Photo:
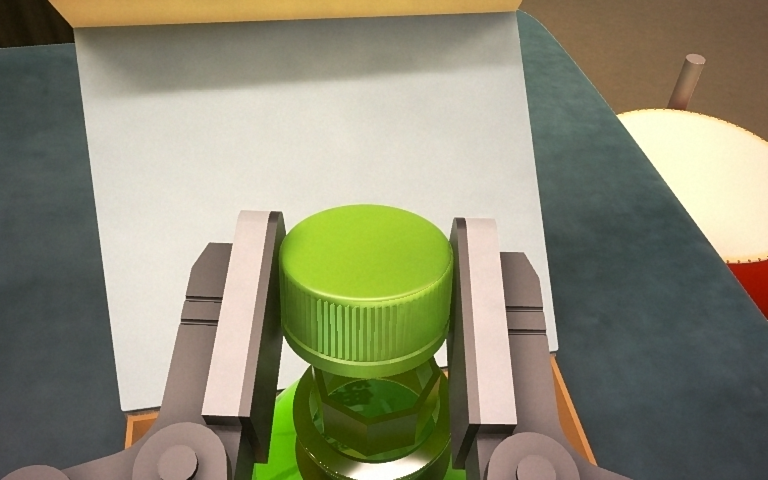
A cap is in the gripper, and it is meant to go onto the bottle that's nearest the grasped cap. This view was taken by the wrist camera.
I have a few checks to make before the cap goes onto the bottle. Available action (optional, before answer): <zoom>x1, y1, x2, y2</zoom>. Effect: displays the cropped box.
<zoom>280, 160, 570, 450</zoom>
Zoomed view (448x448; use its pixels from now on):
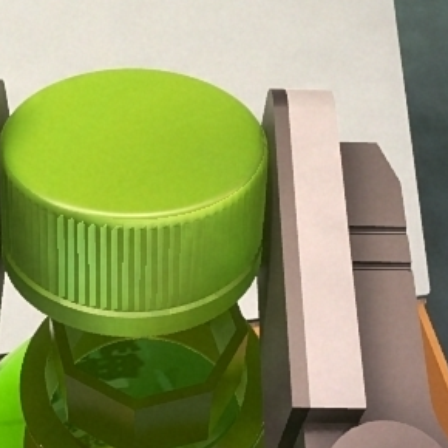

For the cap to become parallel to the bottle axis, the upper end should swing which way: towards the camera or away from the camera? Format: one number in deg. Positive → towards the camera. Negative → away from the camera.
12

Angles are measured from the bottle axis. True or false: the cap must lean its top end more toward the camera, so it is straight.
True

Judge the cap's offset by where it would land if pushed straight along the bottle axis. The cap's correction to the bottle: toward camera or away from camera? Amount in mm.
Toward camera, 2 mm.

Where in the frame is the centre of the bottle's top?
[148, 319]

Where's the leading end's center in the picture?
[132, 244]

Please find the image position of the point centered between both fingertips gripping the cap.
[133, 173]

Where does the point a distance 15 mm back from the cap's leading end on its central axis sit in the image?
[133, 139]

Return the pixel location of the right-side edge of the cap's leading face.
[261, 246]

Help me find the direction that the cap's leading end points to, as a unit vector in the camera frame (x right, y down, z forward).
[-0.02, 0.83, 0.56]

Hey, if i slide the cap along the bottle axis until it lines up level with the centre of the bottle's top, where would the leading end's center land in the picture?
[131, 303]

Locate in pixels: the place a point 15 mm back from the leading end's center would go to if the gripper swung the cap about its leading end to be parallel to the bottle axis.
[133, 159]
